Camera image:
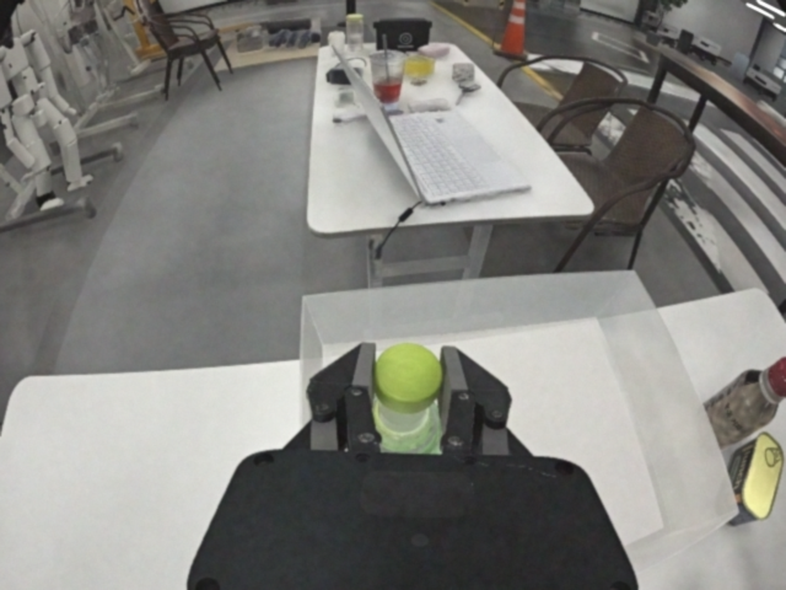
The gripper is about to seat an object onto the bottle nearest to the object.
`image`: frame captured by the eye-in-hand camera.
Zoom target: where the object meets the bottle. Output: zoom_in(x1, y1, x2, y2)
zoom_in(320, 350, 450, 480)
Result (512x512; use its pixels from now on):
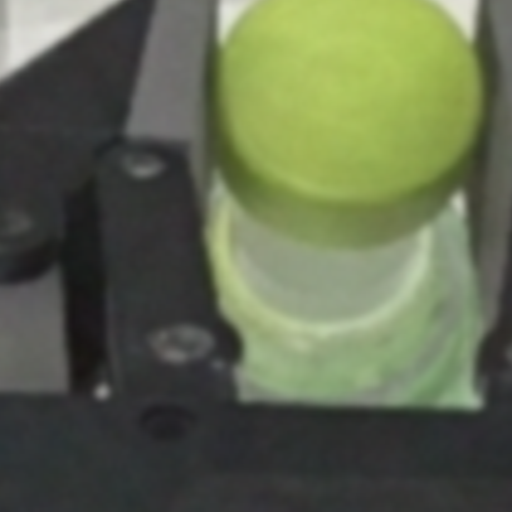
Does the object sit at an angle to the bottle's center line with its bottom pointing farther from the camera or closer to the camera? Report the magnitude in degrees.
Closer, 1°
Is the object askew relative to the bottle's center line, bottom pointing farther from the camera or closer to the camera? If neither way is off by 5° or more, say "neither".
neither
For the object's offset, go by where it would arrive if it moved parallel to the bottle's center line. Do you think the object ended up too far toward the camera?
Yes
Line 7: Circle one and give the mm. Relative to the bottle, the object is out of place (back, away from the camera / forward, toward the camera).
Forward, toward the camera, 3 mm
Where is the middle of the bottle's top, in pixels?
[328, 206]
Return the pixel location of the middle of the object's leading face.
[342, 130]
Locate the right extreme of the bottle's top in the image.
[426, 217]
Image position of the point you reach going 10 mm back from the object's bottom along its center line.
[347, 90]
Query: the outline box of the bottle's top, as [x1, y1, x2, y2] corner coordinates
[231, 119, 423, 297]
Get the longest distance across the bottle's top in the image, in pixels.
194 px
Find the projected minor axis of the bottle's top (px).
177 px
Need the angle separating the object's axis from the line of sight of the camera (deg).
26°
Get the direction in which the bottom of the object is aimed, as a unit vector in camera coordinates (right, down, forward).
[-0.02, 0.63, 0.78]
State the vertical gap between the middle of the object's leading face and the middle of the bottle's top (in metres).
0.030 m
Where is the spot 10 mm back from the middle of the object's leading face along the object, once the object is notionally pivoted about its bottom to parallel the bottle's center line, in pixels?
[347, 91]
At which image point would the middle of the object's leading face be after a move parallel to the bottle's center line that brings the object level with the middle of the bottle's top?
[330, 226]
